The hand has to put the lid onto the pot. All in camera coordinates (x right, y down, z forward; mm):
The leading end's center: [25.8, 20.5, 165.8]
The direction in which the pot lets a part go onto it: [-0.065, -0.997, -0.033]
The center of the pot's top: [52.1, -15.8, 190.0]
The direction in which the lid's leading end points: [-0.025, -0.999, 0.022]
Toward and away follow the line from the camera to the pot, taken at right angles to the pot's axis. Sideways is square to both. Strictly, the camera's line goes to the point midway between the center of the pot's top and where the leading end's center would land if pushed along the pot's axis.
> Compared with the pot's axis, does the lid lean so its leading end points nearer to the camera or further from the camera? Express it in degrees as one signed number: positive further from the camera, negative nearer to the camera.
4
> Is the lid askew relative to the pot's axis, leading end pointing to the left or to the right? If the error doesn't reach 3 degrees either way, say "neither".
neither
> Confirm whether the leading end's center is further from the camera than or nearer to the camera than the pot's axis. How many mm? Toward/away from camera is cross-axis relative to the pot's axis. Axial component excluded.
30.8 mm nearer
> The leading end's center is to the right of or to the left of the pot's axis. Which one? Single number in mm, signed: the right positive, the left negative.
-22.6
